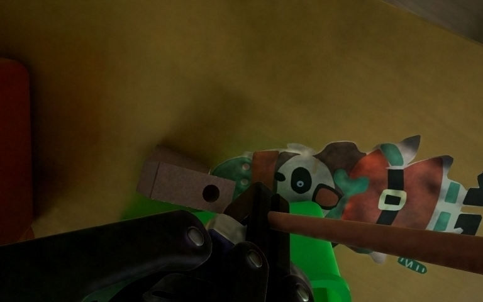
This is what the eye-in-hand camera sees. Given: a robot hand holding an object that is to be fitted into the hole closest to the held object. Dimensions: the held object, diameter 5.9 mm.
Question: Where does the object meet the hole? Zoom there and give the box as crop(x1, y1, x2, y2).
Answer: crop(170, 180, 270, 280)
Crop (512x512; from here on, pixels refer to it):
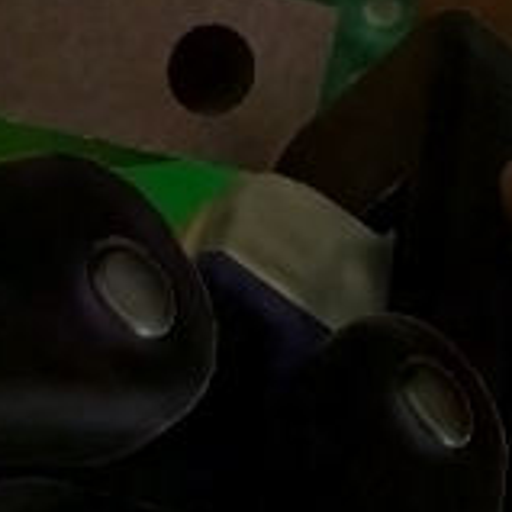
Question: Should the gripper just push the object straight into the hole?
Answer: Not yet. Tilt the object's tail end 4 deg down in the image, pivoting on its leading end. Move the object 6.0 mm up in the image and 9.0 mm towards the camera. Then push it straight in.
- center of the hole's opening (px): [211, 70]
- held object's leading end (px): [295, 168]
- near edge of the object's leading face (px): [264, 159]
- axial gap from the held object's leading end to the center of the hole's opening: 2.5 mm
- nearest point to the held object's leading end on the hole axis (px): [221, 72]
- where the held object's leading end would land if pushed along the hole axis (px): [285, 164]
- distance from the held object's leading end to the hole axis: 10.8 mm
